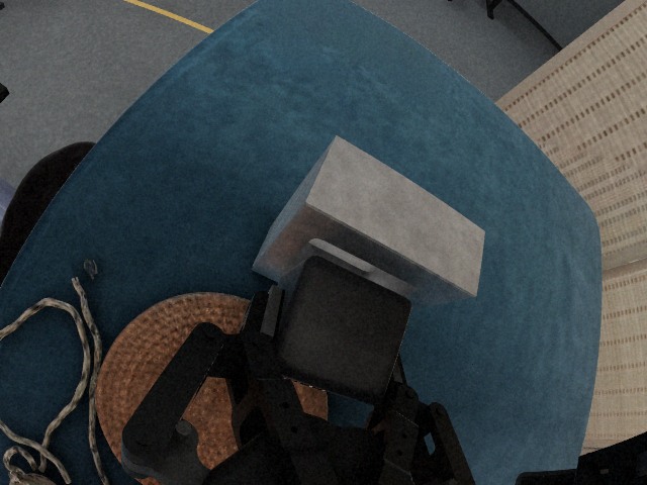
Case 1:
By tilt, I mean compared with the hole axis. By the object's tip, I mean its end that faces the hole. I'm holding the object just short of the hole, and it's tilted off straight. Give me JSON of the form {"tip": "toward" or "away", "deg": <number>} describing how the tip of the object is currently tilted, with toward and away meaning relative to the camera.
{"tip": "toward", "deg": 3.4}
